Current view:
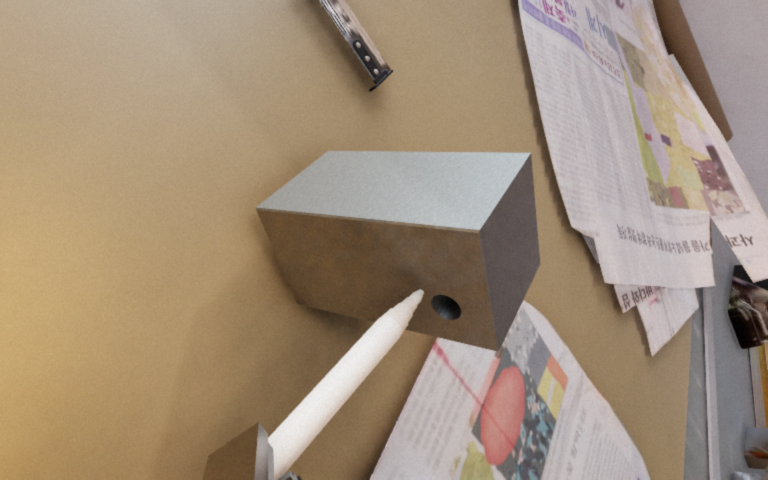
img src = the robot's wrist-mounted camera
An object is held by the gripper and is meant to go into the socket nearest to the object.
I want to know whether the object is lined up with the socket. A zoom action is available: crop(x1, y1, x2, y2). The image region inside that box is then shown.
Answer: crop(370, 230, 530, 390)
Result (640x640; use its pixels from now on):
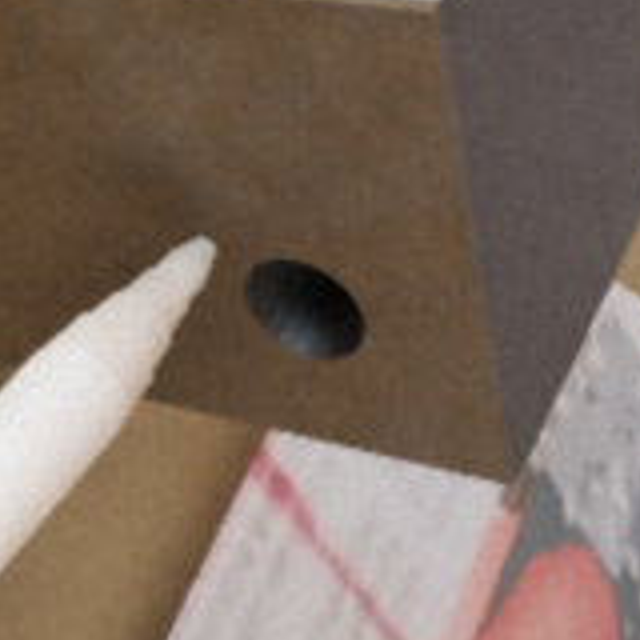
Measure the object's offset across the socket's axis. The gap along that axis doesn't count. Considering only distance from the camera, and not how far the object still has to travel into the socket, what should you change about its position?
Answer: Move it farther from the camera
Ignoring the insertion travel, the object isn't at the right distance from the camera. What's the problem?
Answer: It's too close to the camera.
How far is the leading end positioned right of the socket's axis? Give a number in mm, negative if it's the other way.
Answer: -9
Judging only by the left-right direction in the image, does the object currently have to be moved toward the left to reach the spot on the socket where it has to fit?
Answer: No
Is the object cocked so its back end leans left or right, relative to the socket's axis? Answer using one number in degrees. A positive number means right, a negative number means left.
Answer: -5
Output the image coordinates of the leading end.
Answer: (208, 243)
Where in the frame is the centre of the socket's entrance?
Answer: (303, 309)
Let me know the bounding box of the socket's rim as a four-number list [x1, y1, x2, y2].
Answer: [244, 258, 365, 359]
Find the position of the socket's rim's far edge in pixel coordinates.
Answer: (280, 343)
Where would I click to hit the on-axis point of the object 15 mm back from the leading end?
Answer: (98, 367)
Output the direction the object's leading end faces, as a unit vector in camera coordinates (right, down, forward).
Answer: [0.57, -0.52, 0.63]
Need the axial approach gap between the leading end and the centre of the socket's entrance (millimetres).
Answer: 2
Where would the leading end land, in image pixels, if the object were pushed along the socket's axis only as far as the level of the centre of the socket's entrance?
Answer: (220, 226)
